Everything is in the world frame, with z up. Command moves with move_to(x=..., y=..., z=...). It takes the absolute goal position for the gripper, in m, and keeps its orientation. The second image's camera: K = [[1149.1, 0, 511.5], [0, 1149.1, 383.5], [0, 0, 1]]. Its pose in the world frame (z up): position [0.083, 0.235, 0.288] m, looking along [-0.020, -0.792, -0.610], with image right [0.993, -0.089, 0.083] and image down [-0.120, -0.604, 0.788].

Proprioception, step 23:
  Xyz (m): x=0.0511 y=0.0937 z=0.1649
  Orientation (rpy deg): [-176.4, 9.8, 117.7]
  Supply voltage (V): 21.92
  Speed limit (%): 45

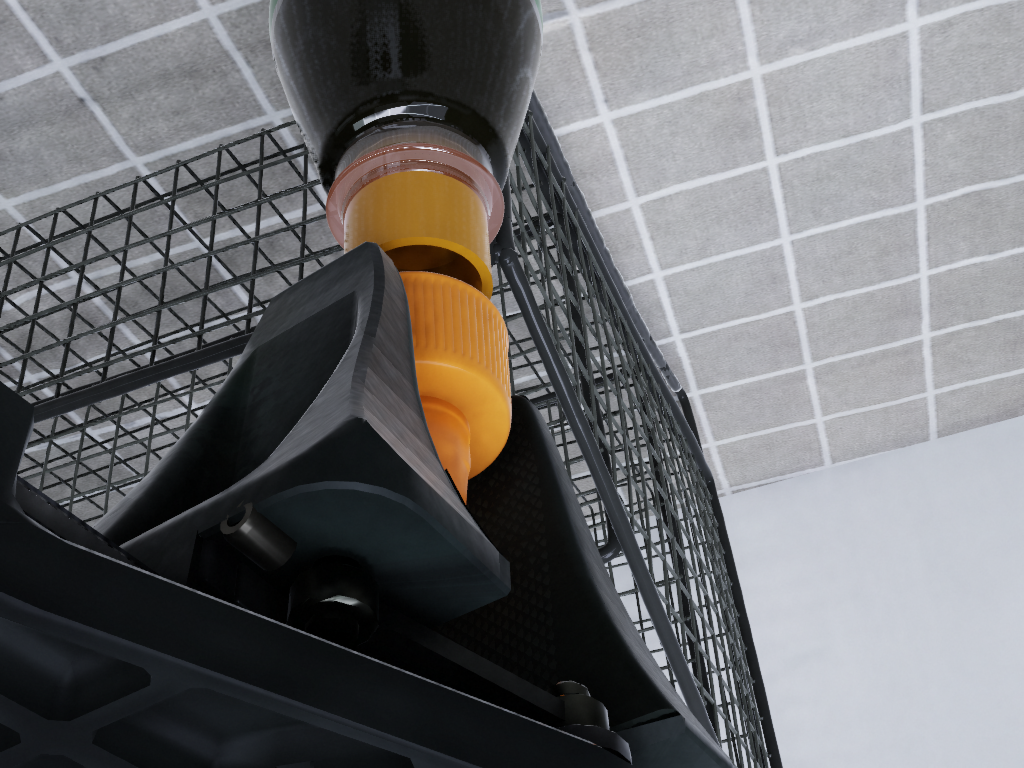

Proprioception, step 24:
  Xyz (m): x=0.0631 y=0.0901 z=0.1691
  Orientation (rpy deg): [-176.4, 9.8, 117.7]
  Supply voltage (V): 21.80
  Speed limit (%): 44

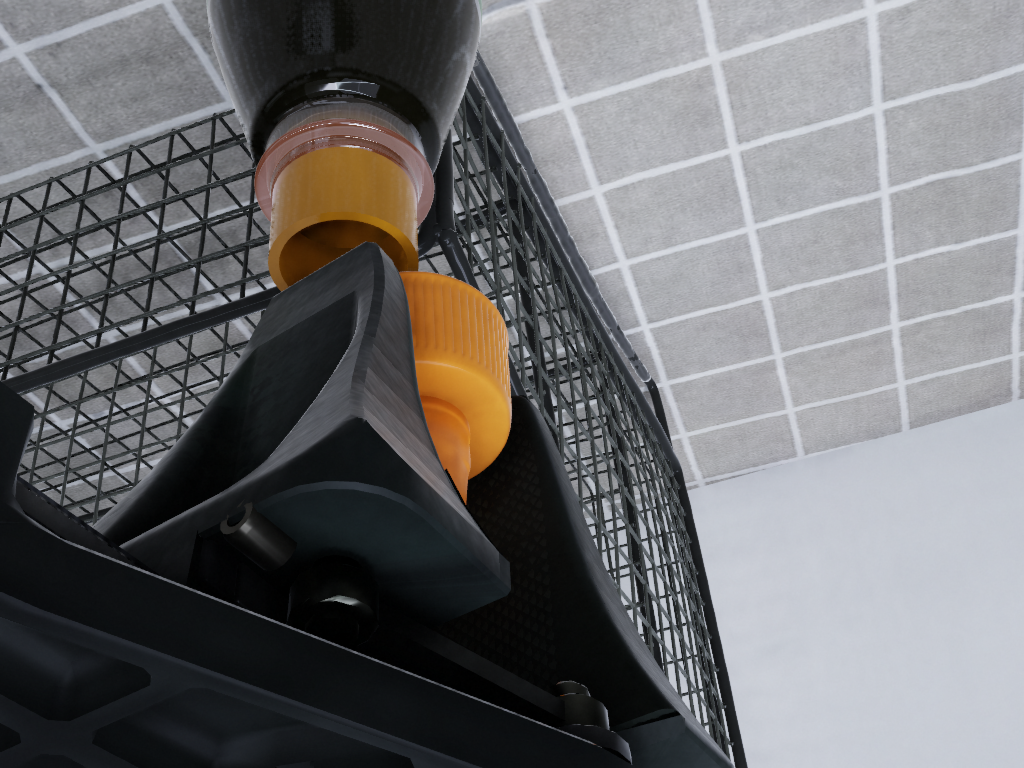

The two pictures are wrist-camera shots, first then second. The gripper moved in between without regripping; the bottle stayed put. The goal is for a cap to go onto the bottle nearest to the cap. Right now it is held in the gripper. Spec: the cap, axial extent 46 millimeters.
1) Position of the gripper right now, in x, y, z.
x=0.0631 y=0.0901 z=0.1691
